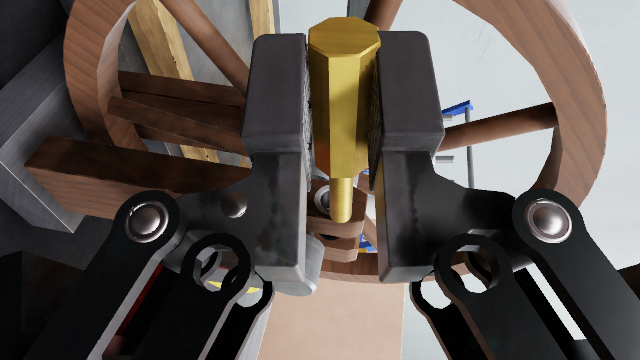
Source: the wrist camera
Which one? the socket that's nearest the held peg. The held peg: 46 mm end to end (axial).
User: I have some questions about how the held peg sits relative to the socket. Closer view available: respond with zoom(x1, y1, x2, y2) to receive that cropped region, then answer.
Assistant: zoom(240, 80, 430, 270)
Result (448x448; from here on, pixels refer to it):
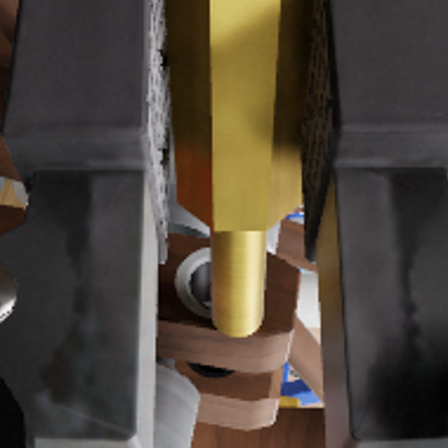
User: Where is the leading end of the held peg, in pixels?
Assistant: (237, 320)
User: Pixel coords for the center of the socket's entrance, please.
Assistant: (219, 282)
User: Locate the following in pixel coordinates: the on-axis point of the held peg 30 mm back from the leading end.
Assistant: (241, 94)
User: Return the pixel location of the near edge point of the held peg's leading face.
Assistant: (236, 342)
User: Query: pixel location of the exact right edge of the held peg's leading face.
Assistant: (262, 321)
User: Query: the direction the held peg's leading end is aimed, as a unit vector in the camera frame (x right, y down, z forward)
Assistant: [0.03, 0.62, 0.78]
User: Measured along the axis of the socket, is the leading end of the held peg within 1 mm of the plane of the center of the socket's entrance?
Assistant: Yes
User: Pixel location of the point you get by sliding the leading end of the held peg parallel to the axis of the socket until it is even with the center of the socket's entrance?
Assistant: (237, 322)
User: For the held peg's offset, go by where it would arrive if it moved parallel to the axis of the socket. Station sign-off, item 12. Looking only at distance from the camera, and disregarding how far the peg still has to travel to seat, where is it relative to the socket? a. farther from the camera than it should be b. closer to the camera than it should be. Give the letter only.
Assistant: b
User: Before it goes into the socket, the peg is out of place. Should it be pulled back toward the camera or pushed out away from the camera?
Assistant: Pushed out
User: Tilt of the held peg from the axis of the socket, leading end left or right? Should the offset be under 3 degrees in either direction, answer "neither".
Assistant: neither
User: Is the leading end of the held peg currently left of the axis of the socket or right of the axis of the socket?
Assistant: Right
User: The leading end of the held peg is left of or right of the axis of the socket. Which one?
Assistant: Right
